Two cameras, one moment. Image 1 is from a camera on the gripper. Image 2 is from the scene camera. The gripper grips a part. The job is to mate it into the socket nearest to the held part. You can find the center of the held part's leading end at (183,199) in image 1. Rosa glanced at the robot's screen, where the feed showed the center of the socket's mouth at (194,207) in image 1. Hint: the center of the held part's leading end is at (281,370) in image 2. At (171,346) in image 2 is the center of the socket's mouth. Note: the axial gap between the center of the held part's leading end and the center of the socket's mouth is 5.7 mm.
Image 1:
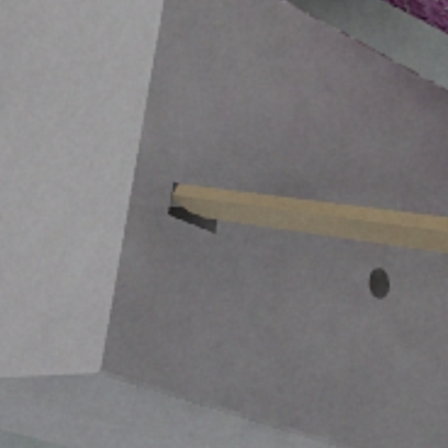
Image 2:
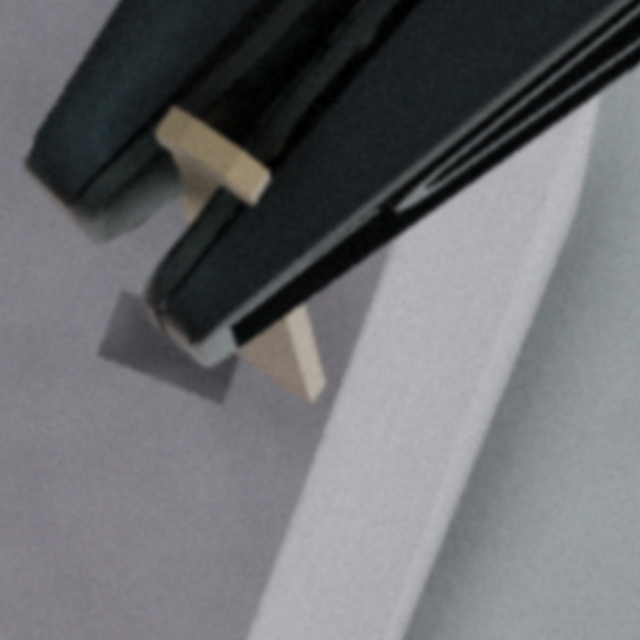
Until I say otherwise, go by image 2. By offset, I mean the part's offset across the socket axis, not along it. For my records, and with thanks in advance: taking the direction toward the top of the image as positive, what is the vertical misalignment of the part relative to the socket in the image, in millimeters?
-0.7 mm
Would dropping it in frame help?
No
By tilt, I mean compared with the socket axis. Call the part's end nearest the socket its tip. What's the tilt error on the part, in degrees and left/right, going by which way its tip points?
9° left
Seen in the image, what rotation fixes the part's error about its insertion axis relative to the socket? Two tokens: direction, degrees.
anticlockwise 13
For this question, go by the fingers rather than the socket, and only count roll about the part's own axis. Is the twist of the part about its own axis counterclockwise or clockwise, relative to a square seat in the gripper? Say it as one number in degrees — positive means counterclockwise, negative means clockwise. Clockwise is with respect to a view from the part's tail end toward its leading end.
9
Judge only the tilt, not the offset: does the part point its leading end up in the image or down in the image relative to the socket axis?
Down
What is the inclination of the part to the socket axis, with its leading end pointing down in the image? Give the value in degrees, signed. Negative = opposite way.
9
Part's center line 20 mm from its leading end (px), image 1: (301,215)
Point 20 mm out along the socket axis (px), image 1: (330,190)
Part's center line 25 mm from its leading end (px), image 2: (268,328)
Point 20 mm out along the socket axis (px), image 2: (91,374)
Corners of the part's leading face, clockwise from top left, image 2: (250,334), (326,385), (312,406), (236,355)
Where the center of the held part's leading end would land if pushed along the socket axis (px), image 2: (302,362)
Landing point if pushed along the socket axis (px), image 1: (146,204)
